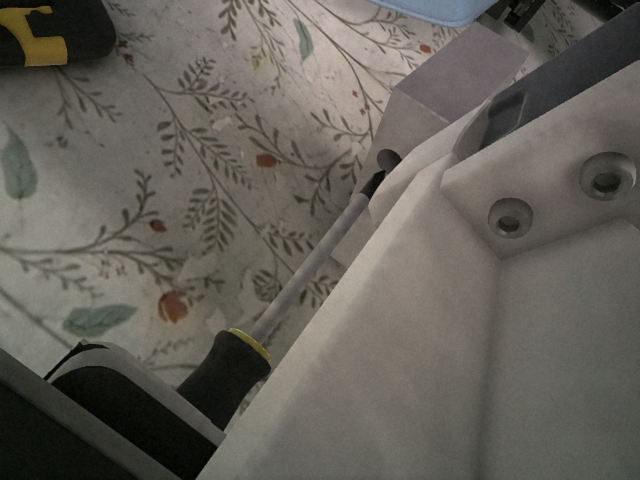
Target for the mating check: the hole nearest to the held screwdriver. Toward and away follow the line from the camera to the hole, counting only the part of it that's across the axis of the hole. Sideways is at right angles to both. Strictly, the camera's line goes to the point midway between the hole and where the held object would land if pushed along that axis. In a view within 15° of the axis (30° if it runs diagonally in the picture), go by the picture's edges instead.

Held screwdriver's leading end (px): (384, 171)
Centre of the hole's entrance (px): (389, 162)
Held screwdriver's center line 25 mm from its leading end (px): (347, 219)
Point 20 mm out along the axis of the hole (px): (358, 192)
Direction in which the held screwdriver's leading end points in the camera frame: [0.56, -0.71, 0.42]
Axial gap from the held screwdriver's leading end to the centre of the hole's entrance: 1 mm
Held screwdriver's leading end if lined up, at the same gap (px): (388, 163)
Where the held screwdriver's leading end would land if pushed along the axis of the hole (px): (385, 169)
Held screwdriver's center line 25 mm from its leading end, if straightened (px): (344, 209)

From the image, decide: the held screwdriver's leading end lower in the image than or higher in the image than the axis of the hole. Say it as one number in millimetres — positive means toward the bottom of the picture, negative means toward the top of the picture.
+1

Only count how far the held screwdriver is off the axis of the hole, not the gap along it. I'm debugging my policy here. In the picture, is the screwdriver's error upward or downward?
Downward

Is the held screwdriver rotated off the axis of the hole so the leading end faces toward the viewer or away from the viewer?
Toward

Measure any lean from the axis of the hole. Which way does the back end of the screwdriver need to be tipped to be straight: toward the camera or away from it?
The back end needs to be tipped toward the camera.

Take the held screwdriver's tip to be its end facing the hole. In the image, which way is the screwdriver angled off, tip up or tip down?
Tip up

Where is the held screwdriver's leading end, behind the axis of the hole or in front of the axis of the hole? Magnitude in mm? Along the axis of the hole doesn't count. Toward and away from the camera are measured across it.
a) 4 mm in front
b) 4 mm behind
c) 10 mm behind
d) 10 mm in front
b
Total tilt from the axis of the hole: 10°
